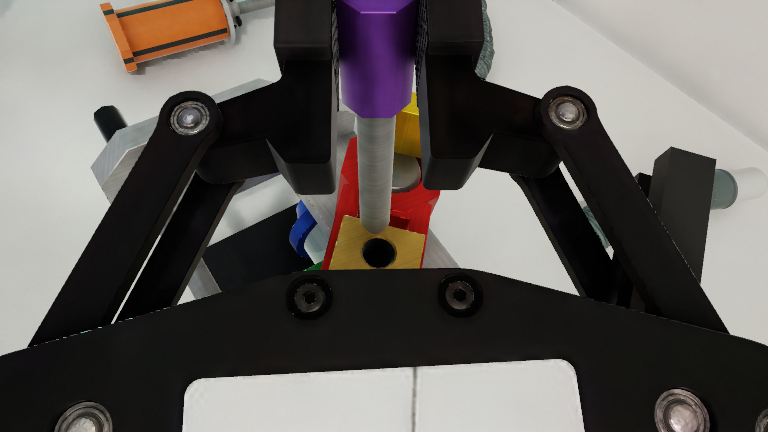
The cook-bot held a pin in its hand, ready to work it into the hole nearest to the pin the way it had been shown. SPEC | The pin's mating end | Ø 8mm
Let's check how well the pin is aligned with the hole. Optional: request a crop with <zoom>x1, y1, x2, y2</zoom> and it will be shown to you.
<zoom>310, 170, 430, 290</zoom>
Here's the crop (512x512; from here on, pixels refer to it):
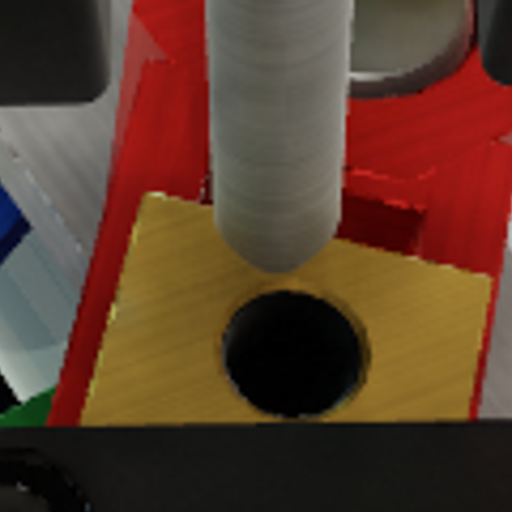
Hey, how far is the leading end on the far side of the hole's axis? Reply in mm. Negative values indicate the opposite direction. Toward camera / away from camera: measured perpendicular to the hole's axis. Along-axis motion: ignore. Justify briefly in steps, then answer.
Leading end at [276, 240], hole at [292, 351]
Gap along the axis ≈ 3.8 mm
Pushed straight in, it lands at [268, 268]
Its miss has a component of 73.7 px to the far side
Scale that way ≈ 13.55 px/mm
Offset = 73.7 / 13.55 = 5.4 mm
Final answer: 5.4
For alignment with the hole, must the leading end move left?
No
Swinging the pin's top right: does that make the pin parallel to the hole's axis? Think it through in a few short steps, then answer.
Leading end at [276, 240]
20 mm back along its center line: [278, 69]
If it were straight, that would be at [322, 73]
The difference has a component of 43.4 px left
At about 17.56 px/mm, that's 43.4 / 17.56 = 2.5 mm
Its top leans asin(2.5 / 20) = 7° that way, so its leading end points right
Final answer: Yes
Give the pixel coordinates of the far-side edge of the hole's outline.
[309, 293]
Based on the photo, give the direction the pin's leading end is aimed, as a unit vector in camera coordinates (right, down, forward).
[-0.02, 0.51, 0.86]
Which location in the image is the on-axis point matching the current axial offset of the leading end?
[300, 326]
